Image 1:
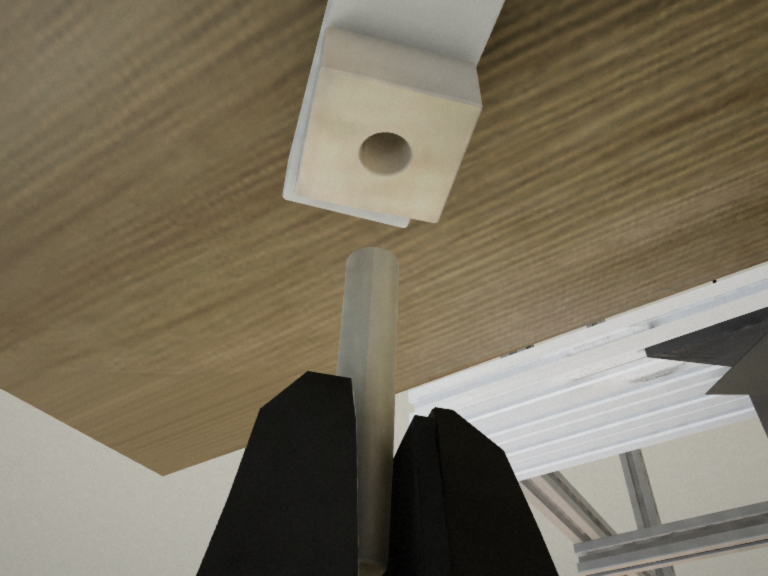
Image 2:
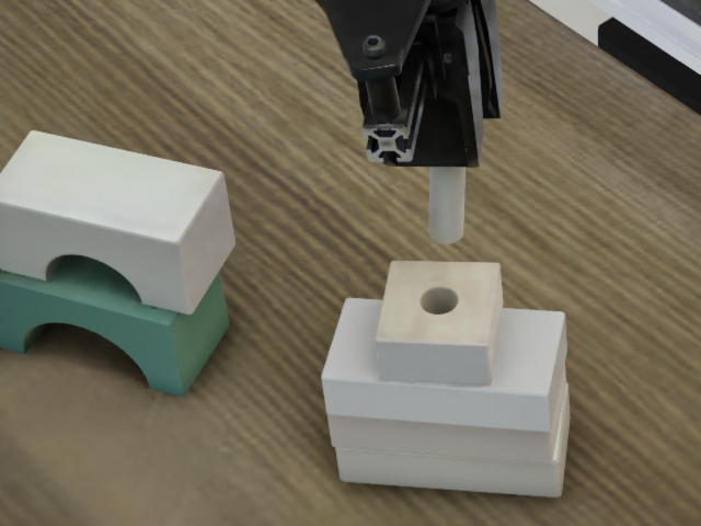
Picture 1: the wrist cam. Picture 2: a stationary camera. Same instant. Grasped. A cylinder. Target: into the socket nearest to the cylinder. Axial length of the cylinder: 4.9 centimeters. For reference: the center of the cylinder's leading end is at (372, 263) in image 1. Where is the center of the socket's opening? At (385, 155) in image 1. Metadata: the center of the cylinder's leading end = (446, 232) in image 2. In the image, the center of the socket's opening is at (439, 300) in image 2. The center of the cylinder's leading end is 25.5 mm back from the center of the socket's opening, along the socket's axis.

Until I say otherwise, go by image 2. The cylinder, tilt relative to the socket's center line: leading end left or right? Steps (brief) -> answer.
Leading end at (446, 232)
20 mm back along its center line: (447, 174)
If it were straight, that would be at (440, 173)
The difference has a component of 7.1 px right
At about 4.07 px/mm, that's 7.1 / 4.07 = 1.7 mm
Its rear end leans asin(1.7 / 20) = 5° that way, so its leading end points left
Answer: left

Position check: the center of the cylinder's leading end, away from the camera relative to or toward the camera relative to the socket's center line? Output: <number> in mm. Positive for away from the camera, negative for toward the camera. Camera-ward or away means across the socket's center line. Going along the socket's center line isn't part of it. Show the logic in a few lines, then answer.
Image 2: leading end at (446, 232), socket at (439, 300)
Image 1: leading end at (372, 263), socket at (385, 155)
Let g be the gap along the axis, d the offset away from image 2's camera, and s the offset to the right in image 2
s ≈ 3.5 mm
In image 2 it looks 16.8 mm out along the axis: 0.71 g + 0.71 d = 16.8
In image 1 it looks -1.9 mm across the axis (right is positive): 1.0 d - 0.05 s = -1.9
Solving: g = 25.4 mm, d = -1.7 mm
Answer: -1.7

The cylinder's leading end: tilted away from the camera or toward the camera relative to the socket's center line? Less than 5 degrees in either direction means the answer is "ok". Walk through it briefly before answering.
If it were straight, the cylinder would be seen about 46° from end-on
It's seen about 45° from end-on
Its rear end leans 46 - 45 = 1° toward the camera, so its leading end points away from the camera
Answer: ok

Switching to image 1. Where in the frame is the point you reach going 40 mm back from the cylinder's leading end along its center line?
(358, 498)

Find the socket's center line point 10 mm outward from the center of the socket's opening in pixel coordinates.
(385, 188)

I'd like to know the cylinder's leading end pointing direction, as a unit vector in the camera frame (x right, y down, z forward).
[0.04, -0.79, 0.61]

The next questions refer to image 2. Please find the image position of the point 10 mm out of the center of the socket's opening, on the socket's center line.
(436, 272)

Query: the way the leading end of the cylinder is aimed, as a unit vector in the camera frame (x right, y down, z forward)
[0.01, 0.70, 0.71]

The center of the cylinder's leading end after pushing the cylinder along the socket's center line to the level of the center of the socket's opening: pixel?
(452, 303)

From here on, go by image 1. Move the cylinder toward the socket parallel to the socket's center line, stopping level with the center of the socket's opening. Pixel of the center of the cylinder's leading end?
(375, 169)

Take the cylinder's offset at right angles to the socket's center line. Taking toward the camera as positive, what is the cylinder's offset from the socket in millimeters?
-3.4 mm
